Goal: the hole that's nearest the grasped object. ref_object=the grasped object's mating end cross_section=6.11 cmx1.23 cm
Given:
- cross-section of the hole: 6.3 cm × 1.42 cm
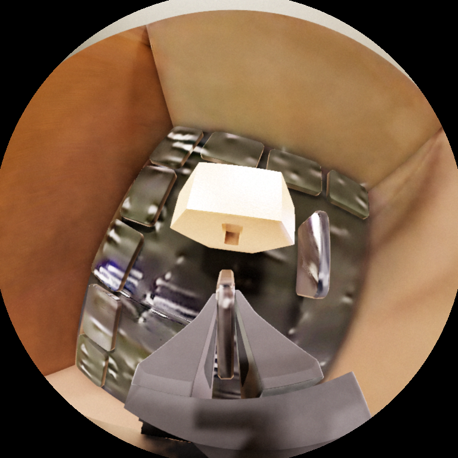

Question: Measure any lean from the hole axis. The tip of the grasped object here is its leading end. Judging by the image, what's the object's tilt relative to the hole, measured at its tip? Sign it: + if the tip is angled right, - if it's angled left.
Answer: -8°
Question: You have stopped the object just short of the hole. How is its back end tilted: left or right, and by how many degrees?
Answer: Right, 8°
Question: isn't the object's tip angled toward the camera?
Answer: yes
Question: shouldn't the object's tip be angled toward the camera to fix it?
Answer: no
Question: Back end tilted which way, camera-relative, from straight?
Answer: Away from the camera.
